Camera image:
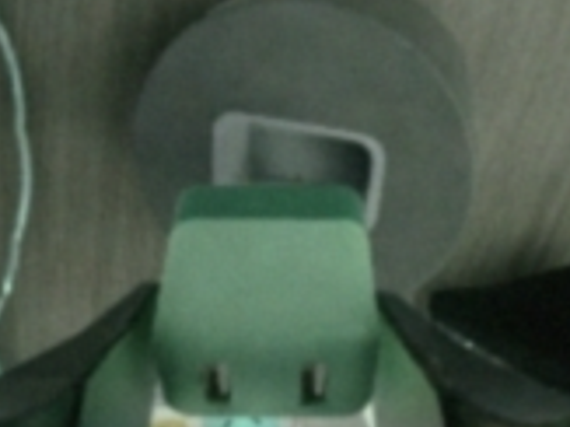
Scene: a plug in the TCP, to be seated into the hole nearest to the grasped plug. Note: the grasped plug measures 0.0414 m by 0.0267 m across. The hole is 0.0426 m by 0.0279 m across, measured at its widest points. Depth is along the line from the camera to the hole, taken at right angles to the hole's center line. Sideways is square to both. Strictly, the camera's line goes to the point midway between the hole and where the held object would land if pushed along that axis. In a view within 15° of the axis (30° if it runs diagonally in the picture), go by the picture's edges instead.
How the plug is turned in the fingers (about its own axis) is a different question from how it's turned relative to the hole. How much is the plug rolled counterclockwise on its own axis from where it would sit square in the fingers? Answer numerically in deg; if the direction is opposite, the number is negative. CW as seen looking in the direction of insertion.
1
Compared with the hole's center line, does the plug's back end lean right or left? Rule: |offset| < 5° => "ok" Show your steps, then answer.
Leading end at (272, 184)
50 mm back along its center line: (267, 339)
If it were straight, that would be at (199, 307)
The difference has a component of 75.1 px right
At about 5.2 px/mm, that's 75.1 / 5.2 = 14.4 mm
Its back end leans asin(14.4 / 50) = 17° that way, so its leading end points left
Answer: right
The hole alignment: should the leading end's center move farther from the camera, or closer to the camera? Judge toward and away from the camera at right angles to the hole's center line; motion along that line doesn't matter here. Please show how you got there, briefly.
Leading end at (272, 184), hole at (294, 174)
Gap along the axis ≈ 23.4 mm
Pushed straight in, it lands at (295, 145)
Its miss has a component of 26.5 px closer to the camera
Scale that way ≈ 3.11 px/mm
Offset = 26.5 / 3.11 = 8.5 mm
Answer: farther
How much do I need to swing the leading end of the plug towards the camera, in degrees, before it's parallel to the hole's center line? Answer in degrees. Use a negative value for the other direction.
-1
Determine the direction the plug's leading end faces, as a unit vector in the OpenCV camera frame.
[0.00, -0.64, 0.77]
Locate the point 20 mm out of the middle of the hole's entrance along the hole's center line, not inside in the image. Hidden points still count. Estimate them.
(275, 210)
